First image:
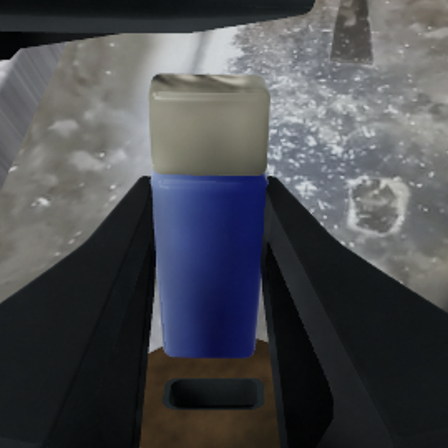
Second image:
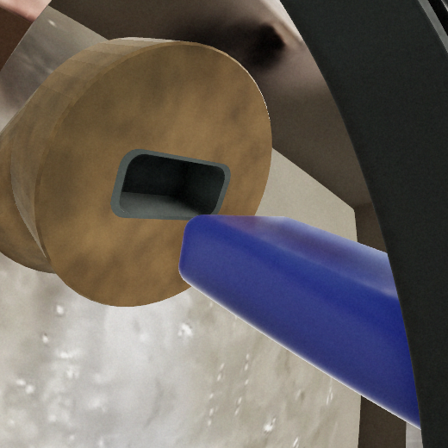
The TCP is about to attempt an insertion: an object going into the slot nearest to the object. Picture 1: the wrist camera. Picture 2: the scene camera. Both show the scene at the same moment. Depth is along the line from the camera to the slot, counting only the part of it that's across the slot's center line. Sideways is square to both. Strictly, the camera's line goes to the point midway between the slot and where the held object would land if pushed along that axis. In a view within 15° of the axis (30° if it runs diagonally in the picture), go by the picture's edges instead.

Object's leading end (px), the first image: (208, 347)
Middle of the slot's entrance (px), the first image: (213, 393)
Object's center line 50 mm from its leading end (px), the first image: (212, 206)
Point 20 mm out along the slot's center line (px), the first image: (208, 347)
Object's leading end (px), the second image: (232, 242)
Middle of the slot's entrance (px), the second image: (176, 188)
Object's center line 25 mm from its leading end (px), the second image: (358, 303)
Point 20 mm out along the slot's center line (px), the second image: (249, 234)
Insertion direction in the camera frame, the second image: [-0.59, -0.39, 0.71]
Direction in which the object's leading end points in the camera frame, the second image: [-0.56, -0.24, 0.80]
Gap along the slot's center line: 17 mm
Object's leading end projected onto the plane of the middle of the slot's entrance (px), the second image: (173, 203)
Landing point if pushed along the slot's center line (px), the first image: (212, 386)
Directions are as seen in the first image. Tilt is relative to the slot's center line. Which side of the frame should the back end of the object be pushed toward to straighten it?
Left
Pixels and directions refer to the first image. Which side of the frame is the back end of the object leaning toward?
Right
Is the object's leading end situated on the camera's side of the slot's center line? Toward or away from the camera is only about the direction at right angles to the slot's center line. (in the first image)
No
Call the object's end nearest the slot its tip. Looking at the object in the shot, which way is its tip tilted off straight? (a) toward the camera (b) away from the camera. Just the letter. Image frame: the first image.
b
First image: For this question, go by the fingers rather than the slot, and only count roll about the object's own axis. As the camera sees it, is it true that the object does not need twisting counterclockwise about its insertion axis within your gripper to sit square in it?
No
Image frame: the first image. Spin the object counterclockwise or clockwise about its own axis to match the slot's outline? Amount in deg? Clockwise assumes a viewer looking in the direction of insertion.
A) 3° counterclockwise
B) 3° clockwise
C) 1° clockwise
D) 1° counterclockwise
B
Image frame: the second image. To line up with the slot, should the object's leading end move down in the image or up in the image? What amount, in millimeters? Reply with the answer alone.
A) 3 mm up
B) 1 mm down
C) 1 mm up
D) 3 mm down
A
